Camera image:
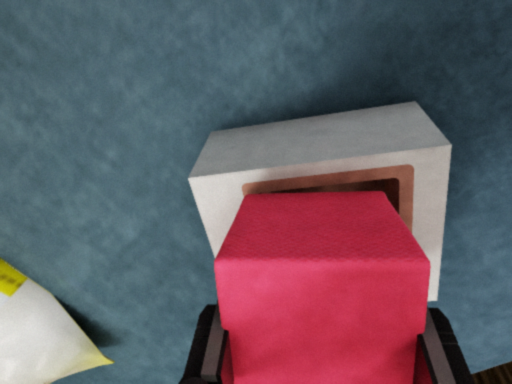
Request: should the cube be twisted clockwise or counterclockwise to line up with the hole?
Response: counterclockwise

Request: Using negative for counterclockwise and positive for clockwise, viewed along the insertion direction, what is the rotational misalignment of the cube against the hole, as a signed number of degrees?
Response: +6°

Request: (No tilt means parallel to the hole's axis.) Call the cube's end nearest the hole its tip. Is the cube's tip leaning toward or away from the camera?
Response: It's leaning away from the camera.

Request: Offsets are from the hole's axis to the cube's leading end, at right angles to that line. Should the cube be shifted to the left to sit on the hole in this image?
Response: No

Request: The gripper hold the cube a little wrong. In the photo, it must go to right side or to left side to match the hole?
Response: Right side
